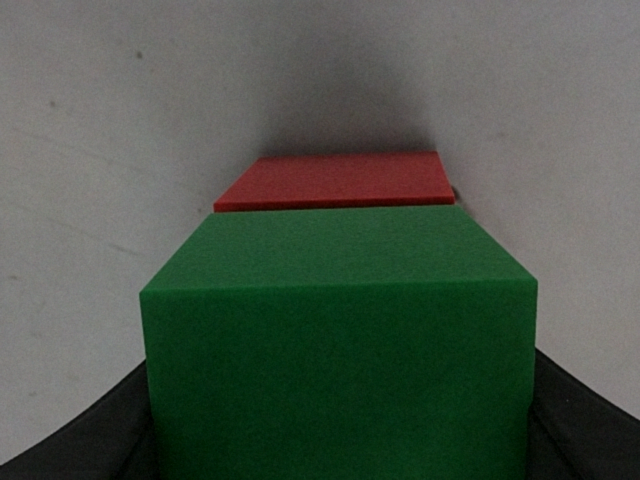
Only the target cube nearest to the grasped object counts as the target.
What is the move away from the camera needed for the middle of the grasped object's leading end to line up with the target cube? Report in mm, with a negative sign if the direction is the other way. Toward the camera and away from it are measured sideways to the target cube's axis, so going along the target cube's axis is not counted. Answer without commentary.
-1
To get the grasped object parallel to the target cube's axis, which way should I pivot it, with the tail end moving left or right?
Left
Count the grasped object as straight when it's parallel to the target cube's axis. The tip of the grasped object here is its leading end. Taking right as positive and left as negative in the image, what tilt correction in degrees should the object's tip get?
4°
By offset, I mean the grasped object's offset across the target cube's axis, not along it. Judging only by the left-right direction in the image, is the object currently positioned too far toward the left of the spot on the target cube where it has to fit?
No
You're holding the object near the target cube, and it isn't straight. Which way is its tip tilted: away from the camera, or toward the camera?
away
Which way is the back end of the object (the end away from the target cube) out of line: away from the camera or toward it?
Toward it
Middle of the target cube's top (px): (336, 311)
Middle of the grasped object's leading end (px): (337, 325)
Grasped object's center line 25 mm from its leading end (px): (339, 379)
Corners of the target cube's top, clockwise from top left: (210, 202), (456, 195), (454, 412), (234, 410)
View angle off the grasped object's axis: 21°
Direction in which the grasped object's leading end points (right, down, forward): [0.01, -0.24, 0.97]
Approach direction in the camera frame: [0.10, -0.32, 0.94]
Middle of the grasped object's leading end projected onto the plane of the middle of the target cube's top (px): (339, 314)
